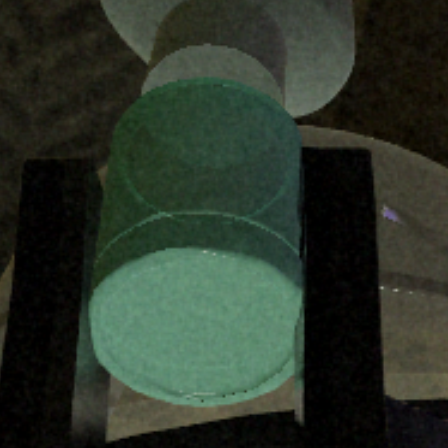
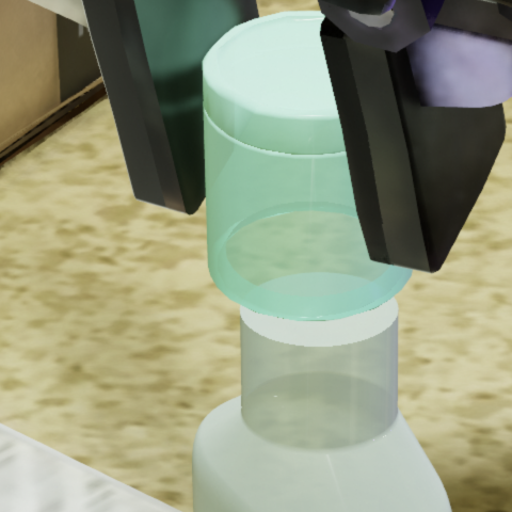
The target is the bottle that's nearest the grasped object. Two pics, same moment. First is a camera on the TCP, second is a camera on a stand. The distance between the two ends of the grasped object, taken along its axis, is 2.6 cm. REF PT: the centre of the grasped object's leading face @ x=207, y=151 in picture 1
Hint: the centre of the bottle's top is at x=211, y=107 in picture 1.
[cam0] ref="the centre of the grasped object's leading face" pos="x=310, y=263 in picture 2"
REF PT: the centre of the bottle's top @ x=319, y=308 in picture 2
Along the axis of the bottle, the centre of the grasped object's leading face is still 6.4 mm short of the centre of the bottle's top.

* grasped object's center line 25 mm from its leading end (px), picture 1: x=200, y=329
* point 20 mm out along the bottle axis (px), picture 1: x=195, y=215
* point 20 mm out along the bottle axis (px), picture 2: x=317, y=143
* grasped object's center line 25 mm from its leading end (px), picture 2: x=309, y=65
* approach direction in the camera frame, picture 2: [0.02, 0.91, 0.42]
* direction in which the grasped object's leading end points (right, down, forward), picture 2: [0.02, 0.85, 0.53]
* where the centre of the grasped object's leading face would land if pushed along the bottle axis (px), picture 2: x=311, y=315
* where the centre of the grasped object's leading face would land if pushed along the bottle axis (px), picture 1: x=211, y=120

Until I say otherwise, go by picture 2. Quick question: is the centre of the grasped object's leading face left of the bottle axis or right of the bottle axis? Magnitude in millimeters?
left, 0.9 mm

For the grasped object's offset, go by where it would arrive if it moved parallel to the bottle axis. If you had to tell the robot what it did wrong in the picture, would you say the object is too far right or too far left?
I'd say it's too far left.

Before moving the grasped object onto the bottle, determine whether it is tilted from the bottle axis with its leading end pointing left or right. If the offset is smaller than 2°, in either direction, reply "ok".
ok

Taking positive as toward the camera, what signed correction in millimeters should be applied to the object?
-1.6 mm

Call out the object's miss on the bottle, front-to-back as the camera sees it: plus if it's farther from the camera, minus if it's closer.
-1.6 mm

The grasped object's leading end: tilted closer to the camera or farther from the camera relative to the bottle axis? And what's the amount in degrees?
farther, 7°

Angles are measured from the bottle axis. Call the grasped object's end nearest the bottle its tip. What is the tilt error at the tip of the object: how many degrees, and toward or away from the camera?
7° away from the camera
